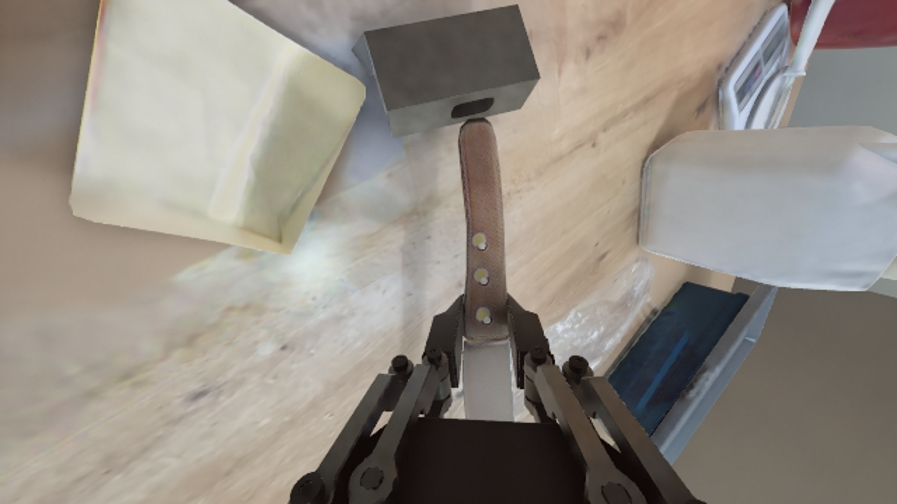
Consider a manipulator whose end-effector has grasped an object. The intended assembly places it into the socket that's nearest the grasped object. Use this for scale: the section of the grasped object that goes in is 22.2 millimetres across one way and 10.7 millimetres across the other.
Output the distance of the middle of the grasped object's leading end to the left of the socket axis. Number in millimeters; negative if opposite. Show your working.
Leading end at (475, 120), socket at (472, 108)
Gap along the axis ≈ 9.1 mm
Pushed straight in, it lands at (471, 105)
Its miss has a component of 0.4 px left
Scale that way ≈ 1.8 px/mm
Offset = 0.4 / 1.8 = 0.2 mm
=> 0.2
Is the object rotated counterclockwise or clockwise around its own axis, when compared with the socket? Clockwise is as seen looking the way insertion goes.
counterclockwise
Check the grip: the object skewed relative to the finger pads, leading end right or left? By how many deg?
1° left
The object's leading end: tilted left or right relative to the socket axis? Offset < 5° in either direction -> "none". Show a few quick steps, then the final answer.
Leading end at (475, 120)
50 mm back along its center line: (481, 208)
If it were straight, that would be at (500, 204)
The difference has a component of 19.7 px left
At about 1.79 px/mm, that's 19.7 / 1.79 = 11.0 mm
Its tail end leans asin(11.0 / 50) = 13° that way, so its leading end points right
=> right
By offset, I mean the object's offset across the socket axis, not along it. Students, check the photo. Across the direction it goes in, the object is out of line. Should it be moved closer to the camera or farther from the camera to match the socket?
Farther
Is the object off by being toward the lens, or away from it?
Toward the lens, 3.2 mm.
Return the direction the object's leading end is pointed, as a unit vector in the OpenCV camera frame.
[-0.07, -1.00, -0.02]
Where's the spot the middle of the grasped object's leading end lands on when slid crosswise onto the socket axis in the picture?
(476, 123)
